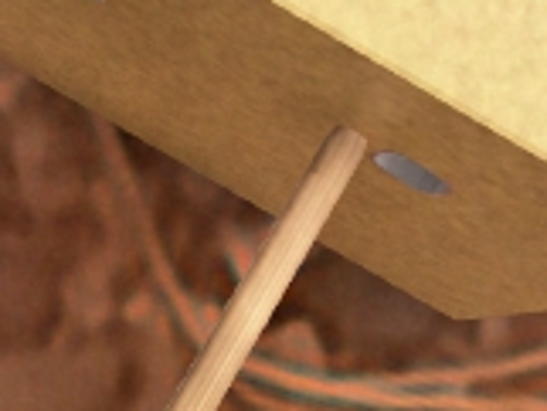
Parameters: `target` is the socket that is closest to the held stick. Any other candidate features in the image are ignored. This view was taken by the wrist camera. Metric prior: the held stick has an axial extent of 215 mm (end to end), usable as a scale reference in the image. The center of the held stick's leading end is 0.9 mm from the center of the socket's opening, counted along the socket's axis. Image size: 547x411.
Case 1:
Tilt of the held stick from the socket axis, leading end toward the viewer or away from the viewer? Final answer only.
Away

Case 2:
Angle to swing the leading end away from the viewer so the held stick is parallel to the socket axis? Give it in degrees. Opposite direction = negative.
-4

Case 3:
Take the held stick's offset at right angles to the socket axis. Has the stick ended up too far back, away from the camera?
No

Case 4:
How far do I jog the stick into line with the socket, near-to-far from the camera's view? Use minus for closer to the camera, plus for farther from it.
+6 mm

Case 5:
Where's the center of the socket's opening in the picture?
[410, 173]

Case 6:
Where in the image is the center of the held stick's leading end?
[350, 135]

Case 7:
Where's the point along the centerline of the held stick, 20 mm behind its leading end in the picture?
[269, 273]

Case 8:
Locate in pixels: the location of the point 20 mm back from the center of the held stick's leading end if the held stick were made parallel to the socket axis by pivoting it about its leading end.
[269, 275]

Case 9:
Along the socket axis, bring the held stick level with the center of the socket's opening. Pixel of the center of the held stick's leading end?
[354, 128]
